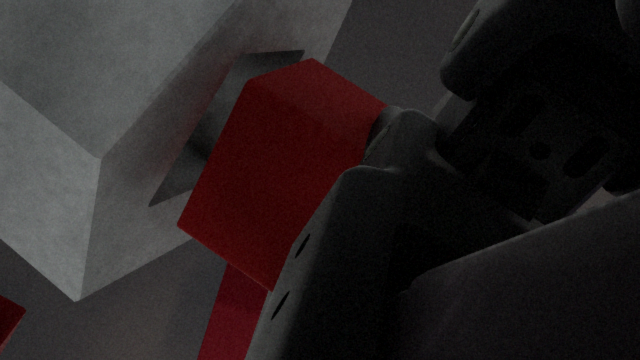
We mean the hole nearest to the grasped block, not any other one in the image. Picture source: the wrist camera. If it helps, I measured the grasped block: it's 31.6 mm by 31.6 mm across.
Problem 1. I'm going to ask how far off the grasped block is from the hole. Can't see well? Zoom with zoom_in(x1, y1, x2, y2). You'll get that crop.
zoom_in(30, 0, 350, 320)
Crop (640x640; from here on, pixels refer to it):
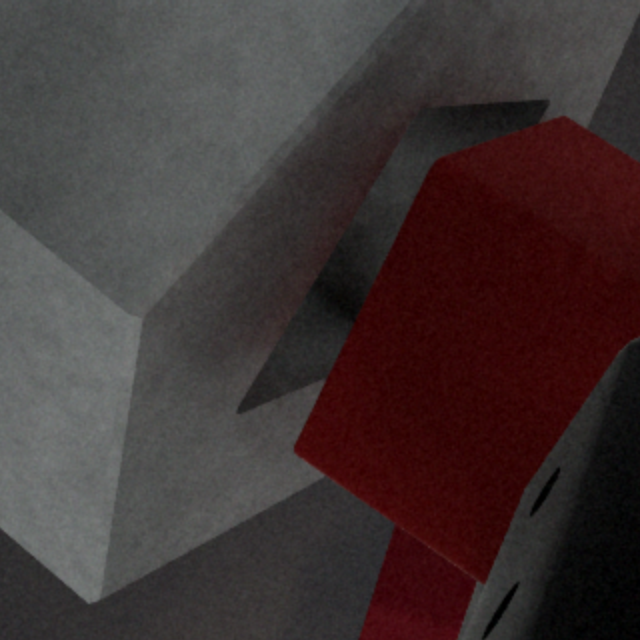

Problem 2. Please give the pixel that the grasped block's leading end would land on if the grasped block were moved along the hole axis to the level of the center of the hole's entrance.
(392, 241)

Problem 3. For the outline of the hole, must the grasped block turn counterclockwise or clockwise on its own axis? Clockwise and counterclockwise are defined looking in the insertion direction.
clockwise

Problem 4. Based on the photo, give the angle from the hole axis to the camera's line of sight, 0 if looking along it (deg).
74

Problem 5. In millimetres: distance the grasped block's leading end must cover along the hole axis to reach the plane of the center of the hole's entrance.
5.2 mm

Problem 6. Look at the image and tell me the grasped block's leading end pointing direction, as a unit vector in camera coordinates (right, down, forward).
[-0.83, -0.54, 0.15]

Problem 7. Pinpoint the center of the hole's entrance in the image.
(403, 247)

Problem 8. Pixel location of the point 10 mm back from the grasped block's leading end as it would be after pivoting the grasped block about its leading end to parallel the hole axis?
(516, 338)

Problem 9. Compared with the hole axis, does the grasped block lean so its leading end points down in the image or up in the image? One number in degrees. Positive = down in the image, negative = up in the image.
4

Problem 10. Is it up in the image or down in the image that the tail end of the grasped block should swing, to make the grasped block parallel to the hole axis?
down

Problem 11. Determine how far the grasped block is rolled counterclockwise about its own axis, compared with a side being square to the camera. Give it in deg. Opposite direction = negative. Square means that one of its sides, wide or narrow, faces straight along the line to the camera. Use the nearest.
24

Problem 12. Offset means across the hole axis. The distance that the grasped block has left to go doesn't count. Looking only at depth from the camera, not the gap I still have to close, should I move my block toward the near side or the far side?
Toward the far side.

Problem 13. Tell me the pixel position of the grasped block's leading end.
(434, 274)

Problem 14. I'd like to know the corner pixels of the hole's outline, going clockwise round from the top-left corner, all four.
(420, 108), (553, 98), (391, 350), (231, 417)

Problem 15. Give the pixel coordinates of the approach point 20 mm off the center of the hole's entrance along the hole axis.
(562, 371)
